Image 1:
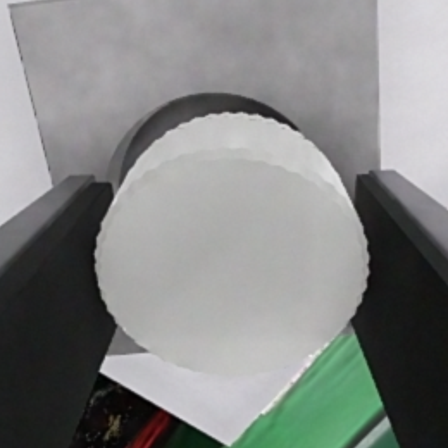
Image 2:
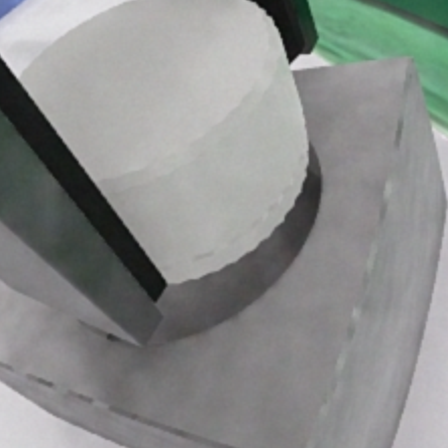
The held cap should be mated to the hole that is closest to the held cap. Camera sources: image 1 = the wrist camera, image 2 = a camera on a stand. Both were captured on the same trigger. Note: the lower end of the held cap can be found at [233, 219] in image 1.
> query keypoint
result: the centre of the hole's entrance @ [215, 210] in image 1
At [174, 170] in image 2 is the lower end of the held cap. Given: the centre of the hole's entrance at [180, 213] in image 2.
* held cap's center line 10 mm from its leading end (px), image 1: [232, 249]
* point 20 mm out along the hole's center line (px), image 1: [206, 249]
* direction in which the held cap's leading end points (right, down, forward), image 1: [0.01, -0.46, 0.89]
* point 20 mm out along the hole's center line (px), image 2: [104, 114]
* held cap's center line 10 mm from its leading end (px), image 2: [148, 119]
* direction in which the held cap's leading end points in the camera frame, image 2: [0.44, 0.63, 0.64]
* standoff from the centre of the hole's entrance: 5.4 mm
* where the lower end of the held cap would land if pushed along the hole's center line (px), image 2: [192, 194]
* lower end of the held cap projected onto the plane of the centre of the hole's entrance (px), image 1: [233, 210]
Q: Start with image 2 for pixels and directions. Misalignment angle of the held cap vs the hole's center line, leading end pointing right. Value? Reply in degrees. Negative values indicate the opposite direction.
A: -6
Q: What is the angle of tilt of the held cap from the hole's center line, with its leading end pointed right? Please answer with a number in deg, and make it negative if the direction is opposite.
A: -6
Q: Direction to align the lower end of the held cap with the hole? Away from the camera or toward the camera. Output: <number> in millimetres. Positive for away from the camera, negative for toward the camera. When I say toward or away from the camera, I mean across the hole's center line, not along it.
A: -1.8
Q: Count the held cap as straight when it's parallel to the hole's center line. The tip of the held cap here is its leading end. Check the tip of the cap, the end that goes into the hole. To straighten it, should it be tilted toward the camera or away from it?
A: Toward the camera
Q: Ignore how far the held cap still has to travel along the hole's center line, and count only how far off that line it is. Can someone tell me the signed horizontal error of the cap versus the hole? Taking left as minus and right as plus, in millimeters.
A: +3.0 mm
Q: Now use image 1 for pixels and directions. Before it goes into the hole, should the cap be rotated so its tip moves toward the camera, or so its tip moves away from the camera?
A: It should be rotated so its tip moves away from the camera.
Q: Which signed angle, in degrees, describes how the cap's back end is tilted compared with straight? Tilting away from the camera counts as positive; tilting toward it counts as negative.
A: +9°
